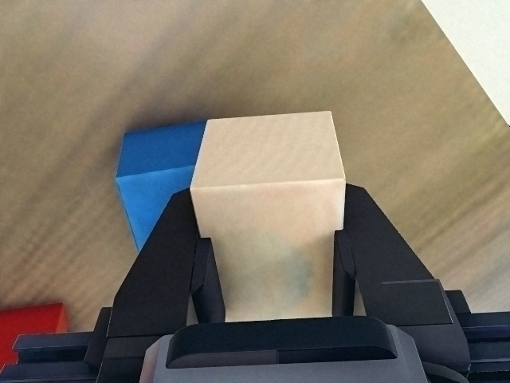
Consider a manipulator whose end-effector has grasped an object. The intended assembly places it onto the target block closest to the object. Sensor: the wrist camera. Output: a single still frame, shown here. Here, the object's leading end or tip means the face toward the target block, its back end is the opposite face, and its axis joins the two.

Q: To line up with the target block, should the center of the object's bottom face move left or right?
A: left

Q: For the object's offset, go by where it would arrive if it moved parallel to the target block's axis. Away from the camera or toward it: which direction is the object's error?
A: Toward the camera.

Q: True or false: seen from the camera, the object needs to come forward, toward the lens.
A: False

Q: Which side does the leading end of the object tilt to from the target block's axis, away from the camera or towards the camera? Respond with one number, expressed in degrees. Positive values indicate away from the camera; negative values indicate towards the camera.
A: -3

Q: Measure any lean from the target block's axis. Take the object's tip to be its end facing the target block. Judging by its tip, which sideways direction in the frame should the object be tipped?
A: Left

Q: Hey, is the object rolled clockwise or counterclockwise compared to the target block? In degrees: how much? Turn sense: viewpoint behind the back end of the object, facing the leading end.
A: 0 deg

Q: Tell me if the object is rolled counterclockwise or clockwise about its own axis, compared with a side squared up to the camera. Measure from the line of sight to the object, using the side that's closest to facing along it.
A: counterclockwise

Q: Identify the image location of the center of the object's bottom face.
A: [275, 211]

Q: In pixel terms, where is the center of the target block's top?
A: [185, 248]

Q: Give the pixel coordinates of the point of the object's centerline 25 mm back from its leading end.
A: [278, 278]

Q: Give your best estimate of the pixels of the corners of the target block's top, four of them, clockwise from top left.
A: [113, 177], [220, 160], [241, 303], [158, 319]

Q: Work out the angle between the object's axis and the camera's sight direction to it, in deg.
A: 40 deg

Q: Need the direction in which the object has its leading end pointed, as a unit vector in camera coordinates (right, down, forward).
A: [0.02, -0.61, 0.79]

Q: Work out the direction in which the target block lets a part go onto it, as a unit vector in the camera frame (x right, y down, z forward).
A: [-0.16, -0.55, 0.82]

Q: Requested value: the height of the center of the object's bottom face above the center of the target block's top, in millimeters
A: 10 mm

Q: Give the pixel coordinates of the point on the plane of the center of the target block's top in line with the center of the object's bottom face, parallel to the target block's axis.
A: [269, 192]

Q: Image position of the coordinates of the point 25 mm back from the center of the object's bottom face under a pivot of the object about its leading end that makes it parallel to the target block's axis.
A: [297, 272]

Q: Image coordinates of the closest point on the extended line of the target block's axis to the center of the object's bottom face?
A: [187, 269]

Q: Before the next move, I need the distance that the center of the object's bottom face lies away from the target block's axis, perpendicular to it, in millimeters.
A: 32 mm
